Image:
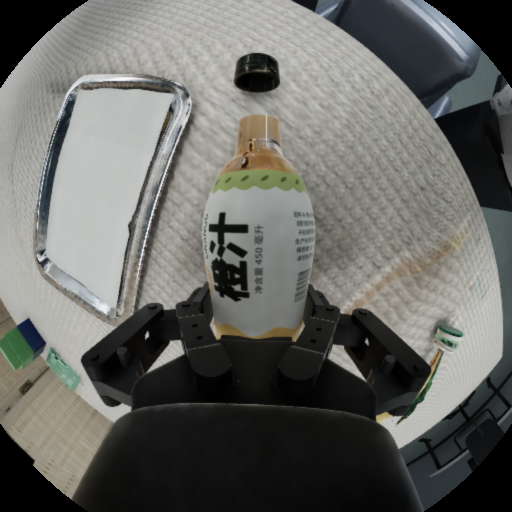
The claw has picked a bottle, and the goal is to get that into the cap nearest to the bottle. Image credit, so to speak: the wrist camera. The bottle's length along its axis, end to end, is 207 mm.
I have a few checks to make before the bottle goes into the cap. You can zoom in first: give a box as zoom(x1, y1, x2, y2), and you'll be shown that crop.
zoom(150, 20, 430, 300)
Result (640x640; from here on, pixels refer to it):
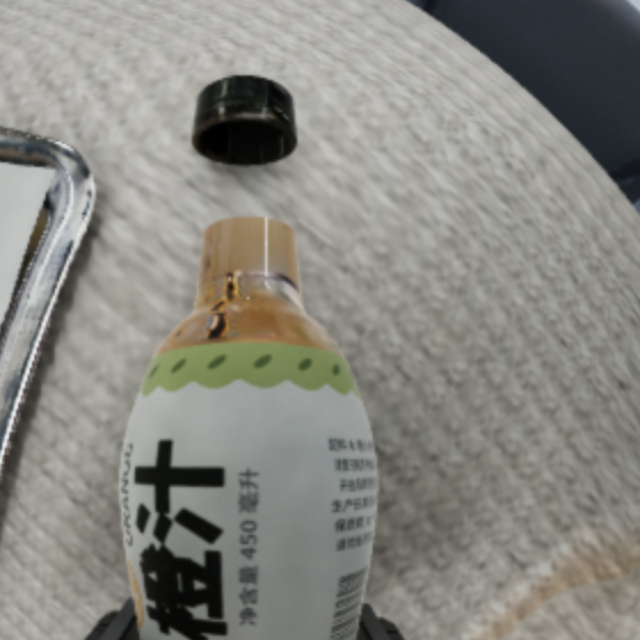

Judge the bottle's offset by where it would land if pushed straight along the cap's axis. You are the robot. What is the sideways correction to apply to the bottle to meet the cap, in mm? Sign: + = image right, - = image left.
-1.7 mm

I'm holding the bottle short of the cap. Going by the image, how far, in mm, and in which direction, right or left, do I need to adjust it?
1.7 mm, left

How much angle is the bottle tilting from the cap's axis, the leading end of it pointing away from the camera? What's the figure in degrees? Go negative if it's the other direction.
+4

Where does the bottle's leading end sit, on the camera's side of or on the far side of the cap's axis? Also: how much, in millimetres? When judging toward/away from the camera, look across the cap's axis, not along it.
2.1 mm to the camera's side
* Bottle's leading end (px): (249,236)
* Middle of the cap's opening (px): (244,143)
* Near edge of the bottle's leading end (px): (249,216)
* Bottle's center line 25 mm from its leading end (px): (249,316)
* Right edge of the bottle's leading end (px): (295,237)
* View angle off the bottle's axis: 65°
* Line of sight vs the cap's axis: 58°

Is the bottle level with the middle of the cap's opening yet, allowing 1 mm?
No
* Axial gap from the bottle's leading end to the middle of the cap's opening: 33.5 mm
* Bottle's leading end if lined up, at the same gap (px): (242,238)
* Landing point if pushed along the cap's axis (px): (250,140)
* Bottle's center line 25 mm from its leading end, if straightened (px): (247,318)
